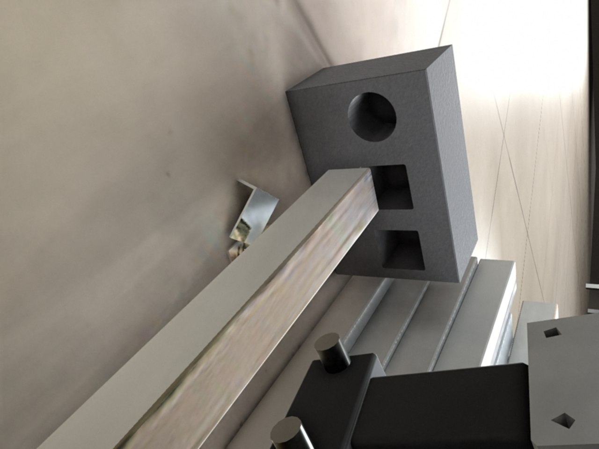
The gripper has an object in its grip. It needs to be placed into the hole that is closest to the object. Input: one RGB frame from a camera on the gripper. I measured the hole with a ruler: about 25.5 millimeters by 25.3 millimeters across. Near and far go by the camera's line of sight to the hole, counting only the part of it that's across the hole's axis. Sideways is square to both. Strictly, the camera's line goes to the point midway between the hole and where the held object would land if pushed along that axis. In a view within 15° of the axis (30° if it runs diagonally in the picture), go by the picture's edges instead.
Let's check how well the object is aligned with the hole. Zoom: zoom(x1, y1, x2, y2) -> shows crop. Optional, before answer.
zoom(260, 70, 460, 270)
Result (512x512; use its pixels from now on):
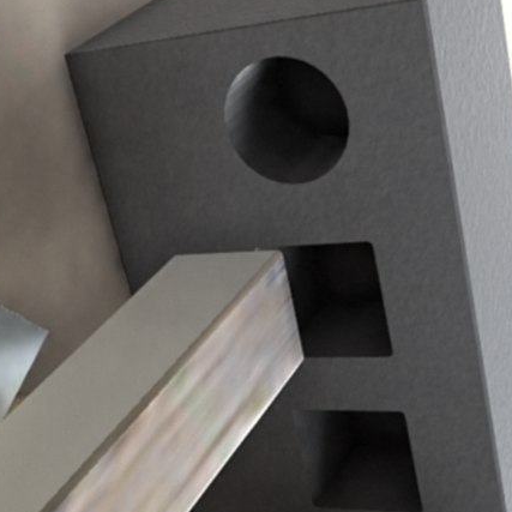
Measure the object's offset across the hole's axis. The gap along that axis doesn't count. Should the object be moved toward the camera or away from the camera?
away from the camera
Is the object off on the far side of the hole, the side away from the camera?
No
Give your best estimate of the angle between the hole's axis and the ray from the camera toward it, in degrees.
34
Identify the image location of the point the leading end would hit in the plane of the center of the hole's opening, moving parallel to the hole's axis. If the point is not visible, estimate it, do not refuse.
(282, 257)
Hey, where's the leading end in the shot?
(237, 308)
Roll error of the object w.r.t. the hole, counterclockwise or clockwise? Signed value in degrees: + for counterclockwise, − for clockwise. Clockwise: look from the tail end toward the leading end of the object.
-1
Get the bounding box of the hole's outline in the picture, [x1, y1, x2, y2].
[253, 240, 394, 357]
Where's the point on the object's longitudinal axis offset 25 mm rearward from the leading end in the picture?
(182, 370)
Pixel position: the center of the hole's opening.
(323, 302)
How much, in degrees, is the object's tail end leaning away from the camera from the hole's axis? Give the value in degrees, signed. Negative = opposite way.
-1
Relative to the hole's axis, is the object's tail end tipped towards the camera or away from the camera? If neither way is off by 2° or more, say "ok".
ok
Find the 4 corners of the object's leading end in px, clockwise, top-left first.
(172, 255), (281, 250), (304, 361), (197, 361)
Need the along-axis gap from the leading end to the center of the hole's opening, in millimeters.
23
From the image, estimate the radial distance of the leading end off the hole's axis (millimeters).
12
